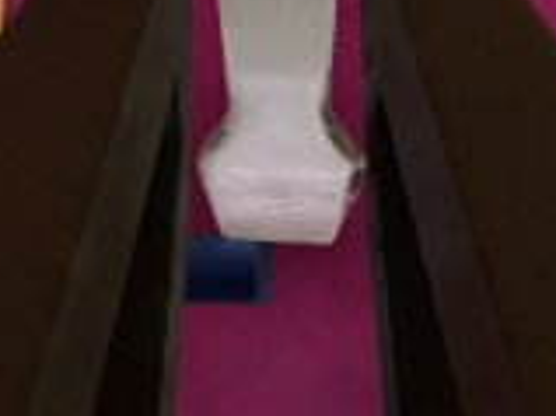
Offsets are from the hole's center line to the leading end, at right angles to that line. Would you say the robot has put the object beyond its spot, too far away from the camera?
No
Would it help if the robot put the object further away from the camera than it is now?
Yes
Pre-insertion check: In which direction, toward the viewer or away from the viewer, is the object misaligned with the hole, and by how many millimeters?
Toward the viewer, 1.4 mm
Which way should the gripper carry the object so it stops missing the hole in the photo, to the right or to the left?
It should carry it to the left.
